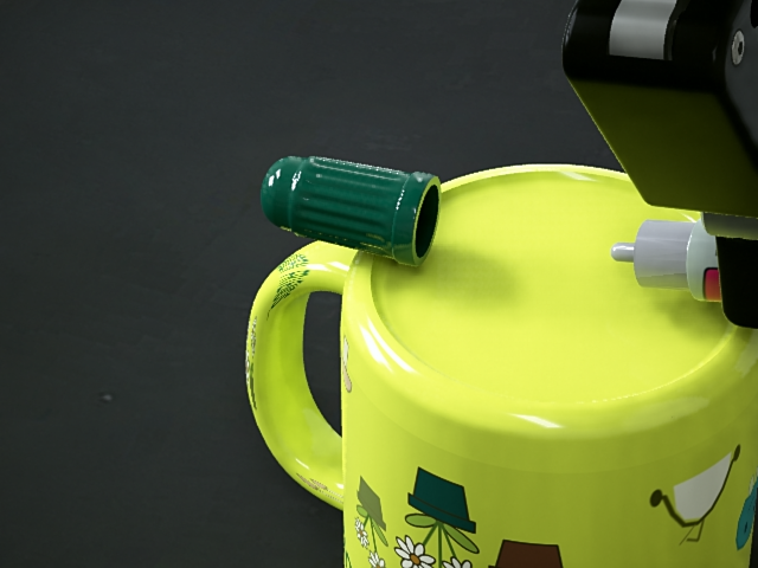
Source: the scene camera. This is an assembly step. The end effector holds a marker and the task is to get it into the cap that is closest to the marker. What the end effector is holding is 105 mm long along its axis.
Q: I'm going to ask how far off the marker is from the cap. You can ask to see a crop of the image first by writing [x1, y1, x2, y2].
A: [358, 60, 758, 460]
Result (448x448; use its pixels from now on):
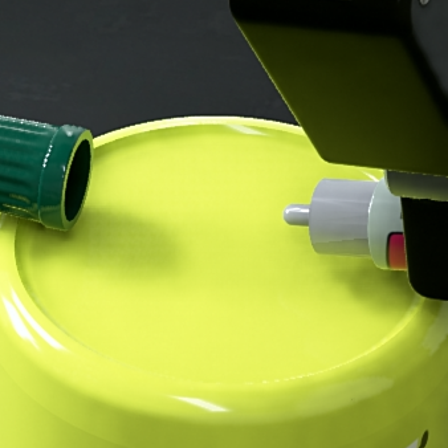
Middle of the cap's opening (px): (77, 180)
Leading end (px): (283, 214)
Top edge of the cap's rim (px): (86, 138)
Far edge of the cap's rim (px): (87, 182)
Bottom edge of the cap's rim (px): (69, 221)
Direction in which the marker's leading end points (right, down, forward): [-0.89, -0.06, 0.45]
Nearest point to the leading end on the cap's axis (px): (277, 221)
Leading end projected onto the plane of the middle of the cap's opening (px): (85, 173)

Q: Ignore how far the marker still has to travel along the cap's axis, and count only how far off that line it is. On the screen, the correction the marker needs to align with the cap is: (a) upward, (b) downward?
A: (b) downward

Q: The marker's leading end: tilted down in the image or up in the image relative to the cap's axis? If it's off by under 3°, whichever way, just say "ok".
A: Down

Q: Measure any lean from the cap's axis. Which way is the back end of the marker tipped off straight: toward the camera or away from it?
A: The back end is tipped toward the camera.

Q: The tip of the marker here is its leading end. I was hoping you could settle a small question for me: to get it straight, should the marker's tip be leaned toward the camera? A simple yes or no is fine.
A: Yes

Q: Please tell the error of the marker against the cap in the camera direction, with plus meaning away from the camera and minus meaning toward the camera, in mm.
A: +4.4 mm
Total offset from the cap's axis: 4.6 mm
